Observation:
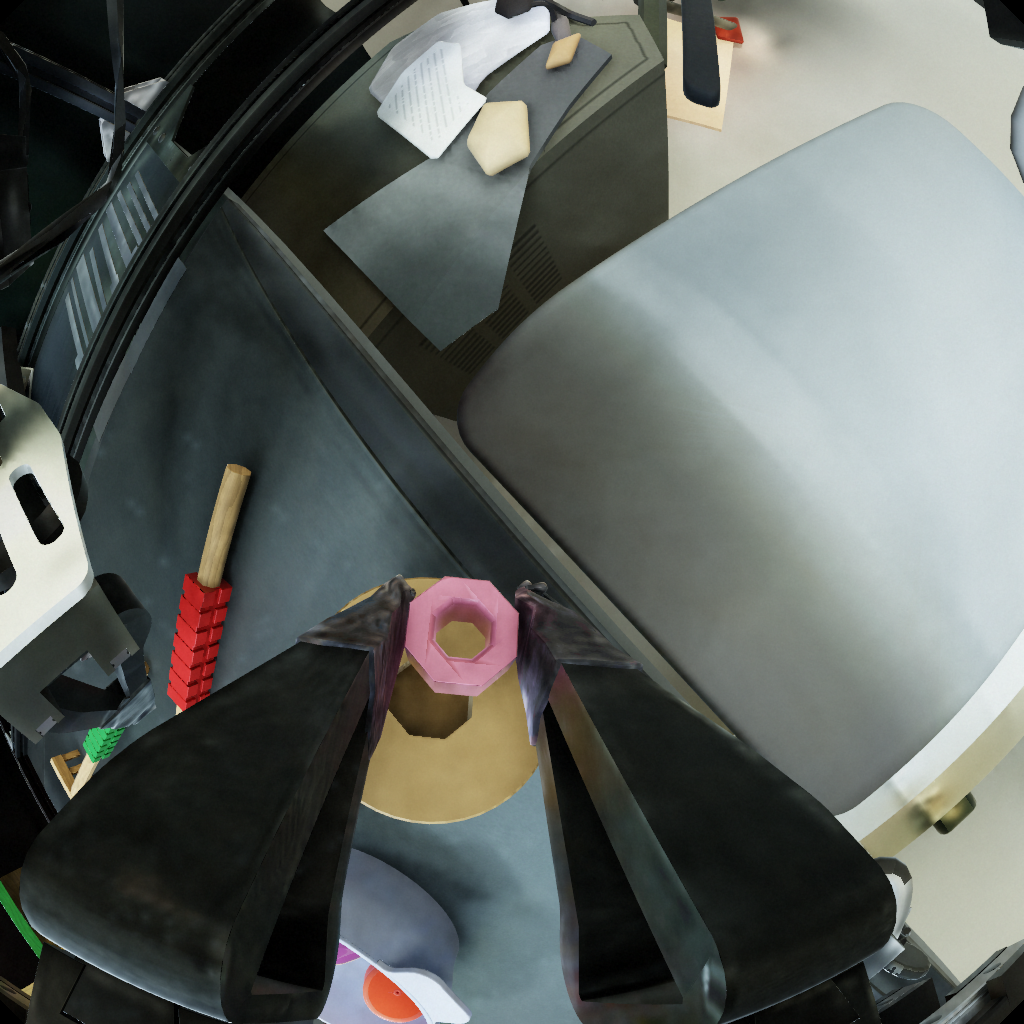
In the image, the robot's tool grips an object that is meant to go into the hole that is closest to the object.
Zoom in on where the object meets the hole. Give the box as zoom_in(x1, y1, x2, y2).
zoom_in(300, 570, 540, 810)
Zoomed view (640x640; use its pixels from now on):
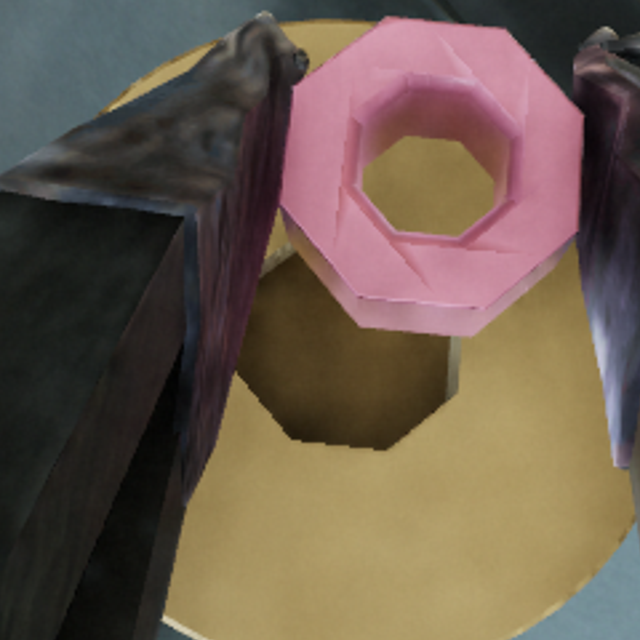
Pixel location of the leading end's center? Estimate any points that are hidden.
(426,204)
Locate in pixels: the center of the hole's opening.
(349,335)
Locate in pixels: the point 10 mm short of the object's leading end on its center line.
(432,170)
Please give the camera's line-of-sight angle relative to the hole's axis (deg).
10 deg
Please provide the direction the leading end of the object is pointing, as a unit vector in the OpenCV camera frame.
[-0.14, 0.49, 0.86]
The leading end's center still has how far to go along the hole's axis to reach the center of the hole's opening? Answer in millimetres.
Hard to tell from nearly end-on: about 21 to 34 mm. A look from the side would settle it.
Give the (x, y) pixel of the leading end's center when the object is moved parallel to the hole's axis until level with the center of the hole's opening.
(391,268)
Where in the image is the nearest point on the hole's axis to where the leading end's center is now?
(374,286)
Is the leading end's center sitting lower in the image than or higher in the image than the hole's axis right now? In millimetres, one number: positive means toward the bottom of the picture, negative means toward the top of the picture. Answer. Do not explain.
-7
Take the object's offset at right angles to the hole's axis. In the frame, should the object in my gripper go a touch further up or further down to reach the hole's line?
down
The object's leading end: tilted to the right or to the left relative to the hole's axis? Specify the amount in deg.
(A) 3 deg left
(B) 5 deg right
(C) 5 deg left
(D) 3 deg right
B
